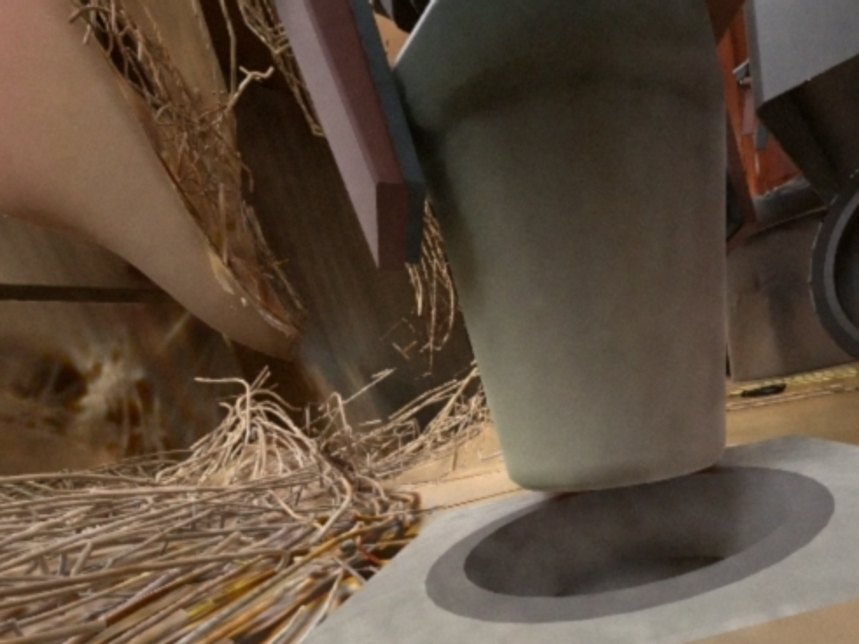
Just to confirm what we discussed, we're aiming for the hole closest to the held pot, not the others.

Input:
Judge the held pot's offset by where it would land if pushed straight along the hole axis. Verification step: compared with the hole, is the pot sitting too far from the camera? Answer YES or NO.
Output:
YES
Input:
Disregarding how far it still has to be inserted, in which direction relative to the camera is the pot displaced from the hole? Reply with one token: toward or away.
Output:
away
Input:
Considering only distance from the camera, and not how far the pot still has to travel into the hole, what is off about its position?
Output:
It is too far from the camera
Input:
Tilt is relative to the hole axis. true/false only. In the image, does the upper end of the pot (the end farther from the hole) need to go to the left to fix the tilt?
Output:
true
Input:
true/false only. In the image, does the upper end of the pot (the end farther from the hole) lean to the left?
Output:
false
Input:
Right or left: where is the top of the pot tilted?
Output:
right
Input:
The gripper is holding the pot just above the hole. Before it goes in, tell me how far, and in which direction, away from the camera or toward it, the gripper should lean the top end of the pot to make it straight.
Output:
2.5 degrees, toward the camera
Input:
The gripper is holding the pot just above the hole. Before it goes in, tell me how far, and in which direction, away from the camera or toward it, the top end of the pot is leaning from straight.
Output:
2.5 degrees, away from the camera
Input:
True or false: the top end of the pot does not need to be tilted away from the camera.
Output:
True
